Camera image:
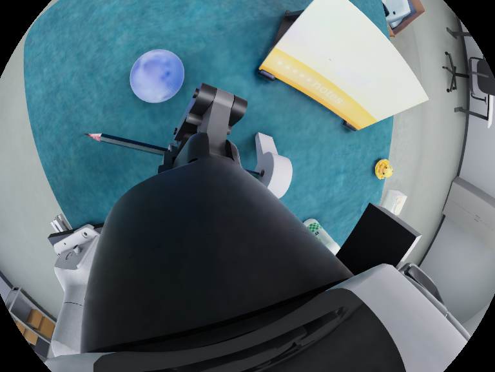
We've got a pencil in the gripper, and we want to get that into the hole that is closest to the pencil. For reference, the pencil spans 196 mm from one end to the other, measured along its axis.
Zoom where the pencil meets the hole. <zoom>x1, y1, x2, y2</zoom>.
<zoom>210, 130, 310, 230</zoom>
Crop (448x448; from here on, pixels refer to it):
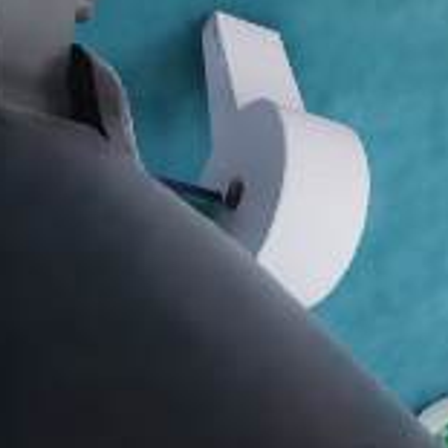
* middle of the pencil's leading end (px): (216, 207)
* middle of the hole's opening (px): (234, 193)
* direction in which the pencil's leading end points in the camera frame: [0.84, 0.19, 0.50]
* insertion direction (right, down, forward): [0.91, 0.21, 0.35]
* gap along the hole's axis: 0.30 cm
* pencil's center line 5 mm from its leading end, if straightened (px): (199, 202)
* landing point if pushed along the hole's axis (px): (226, 210)
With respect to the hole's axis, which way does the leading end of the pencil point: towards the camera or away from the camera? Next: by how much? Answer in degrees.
9° away
